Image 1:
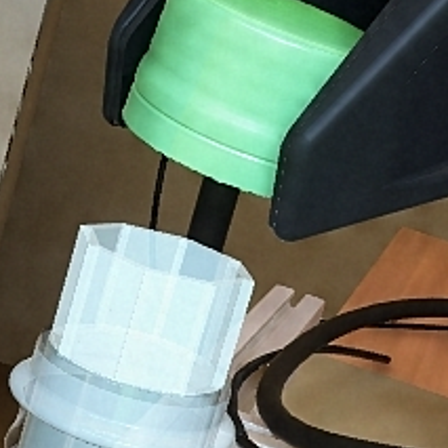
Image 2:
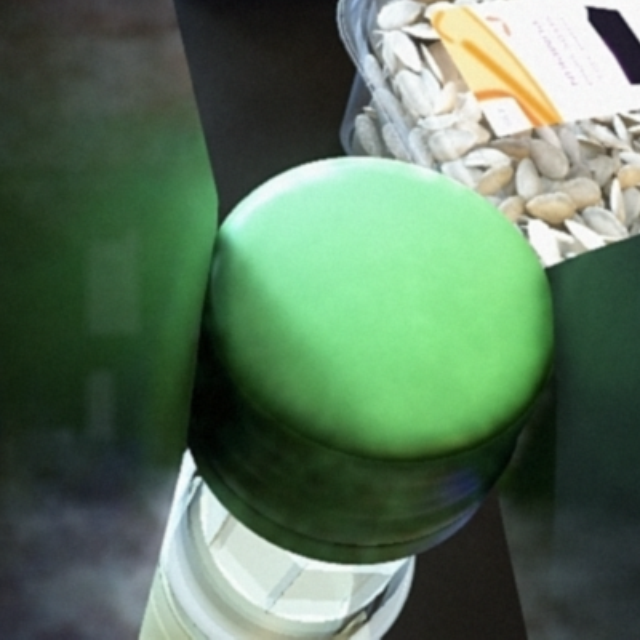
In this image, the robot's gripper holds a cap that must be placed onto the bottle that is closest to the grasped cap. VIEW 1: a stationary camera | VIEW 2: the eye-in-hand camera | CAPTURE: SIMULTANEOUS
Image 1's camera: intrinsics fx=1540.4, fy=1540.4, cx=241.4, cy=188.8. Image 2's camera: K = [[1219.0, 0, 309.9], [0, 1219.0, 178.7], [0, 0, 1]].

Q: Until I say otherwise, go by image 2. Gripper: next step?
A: Tilt the cap's back end 7° to the right and 2° toward the bottom of the picture, pivoting on its leading end. Move the cap 3.9 mm to the right. Then push it straight on.
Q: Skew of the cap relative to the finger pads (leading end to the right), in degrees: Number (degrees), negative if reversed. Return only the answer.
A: -1
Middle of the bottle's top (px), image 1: [166, 253]
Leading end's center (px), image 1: [232, 153]
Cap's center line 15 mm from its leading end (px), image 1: [281, 26]
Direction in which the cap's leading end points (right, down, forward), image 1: [-0.35, 0.89, 0.28]
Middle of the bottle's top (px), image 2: [342, 462]
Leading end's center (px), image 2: [344, 406]
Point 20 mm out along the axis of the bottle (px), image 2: [419, 360]
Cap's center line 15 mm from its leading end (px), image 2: [380, 305]
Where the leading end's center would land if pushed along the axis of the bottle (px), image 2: [300, 469]
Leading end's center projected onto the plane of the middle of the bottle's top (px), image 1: [199, 265]
